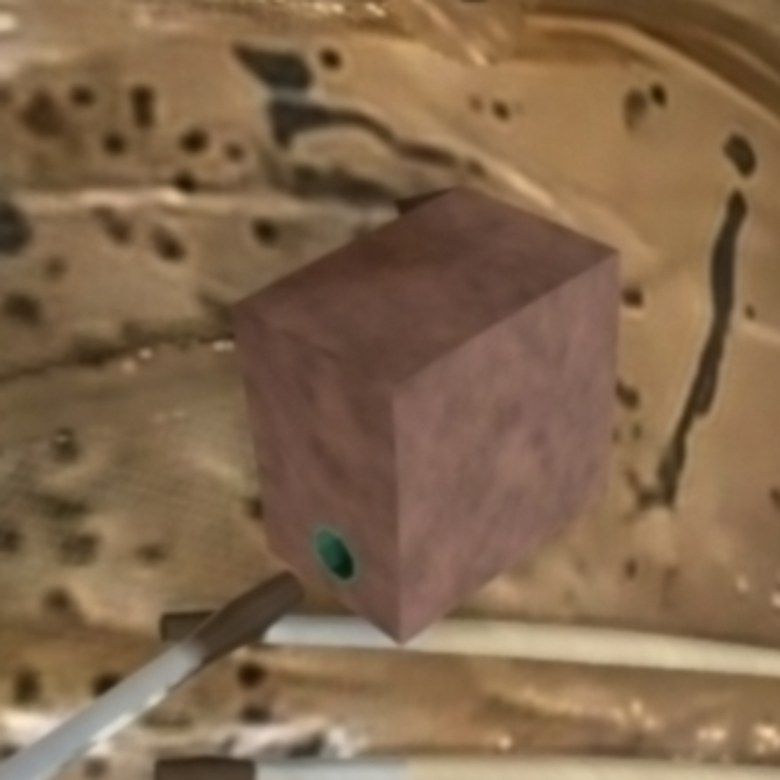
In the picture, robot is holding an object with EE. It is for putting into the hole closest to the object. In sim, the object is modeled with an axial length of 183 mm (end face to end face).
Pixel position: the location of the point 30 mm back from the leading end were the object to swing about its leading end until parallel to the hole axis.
(93, 718)

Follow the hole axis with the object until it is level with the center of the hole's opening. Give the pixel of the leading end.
(366, 535)

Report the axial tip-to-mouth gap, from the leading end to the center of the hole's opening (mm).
13 mm

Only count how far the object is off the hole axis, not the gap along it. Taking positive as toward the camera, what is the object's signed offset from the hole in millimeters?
+9 mm

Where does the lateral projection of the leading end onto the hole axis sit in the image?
(263, 603)

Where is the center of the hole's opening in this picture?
(335, 555)

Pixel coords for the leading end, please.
(292, 585)

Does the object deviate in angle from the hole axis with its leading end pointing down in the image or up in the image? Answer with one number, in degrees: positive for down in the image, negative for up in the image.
-0.9
